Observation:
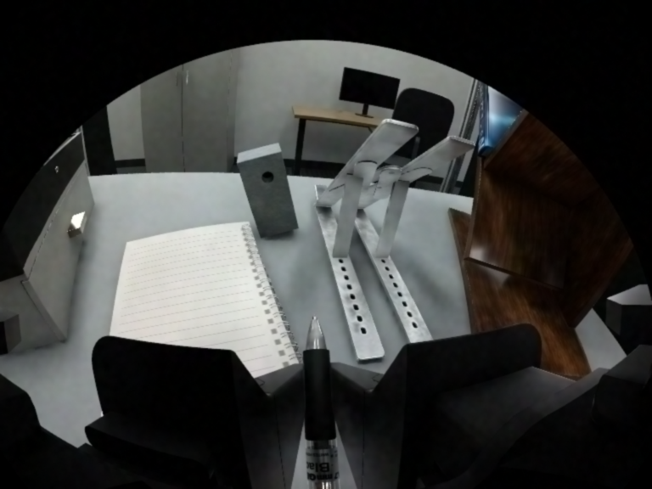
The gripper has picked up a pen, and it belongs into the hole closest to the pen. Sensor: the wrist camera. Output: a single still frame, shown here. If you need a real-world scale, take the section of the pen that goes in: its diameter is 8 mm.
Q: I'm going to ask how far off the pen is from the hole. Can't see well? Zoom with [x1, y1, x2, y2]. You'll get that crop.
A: [90, 90, 440, 440]
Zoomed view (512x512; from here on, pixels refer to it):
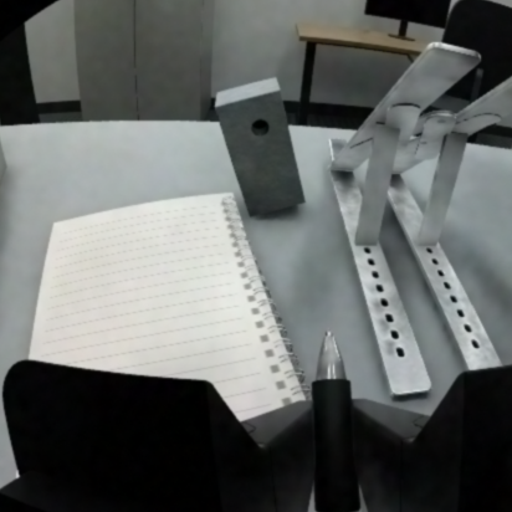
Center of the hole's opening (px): (260, 127)
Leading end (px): (328, 328)
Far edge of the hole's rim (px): (261, 135)
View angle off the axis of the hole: 22°
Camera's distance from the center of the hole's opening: 25.3 cm
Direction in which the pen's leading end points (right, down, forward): [-0.06, -0.82, 0.58]
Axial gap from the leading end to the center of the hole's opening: 164.1 mm
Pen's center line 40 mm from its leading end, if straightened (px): (365, 451)
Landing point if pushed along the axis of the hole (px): (274, 123)
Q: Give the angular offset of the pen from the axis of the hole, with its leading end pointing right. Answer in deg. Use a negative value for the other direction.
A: 12
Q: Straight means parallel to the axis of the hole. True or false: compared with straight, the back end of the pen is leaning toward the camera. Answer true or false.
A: false
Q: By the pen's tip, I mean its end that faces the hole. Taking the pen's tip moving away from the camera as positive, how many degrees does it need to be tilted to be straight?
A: 17°
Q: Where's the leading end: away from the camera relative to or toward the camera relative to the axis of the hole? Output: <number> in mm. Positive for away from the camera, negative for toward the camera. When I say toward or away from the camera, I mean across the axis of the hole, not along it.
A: -0.8
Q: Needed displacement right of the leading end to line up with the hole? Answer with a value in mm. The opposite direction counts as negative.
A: -9.6
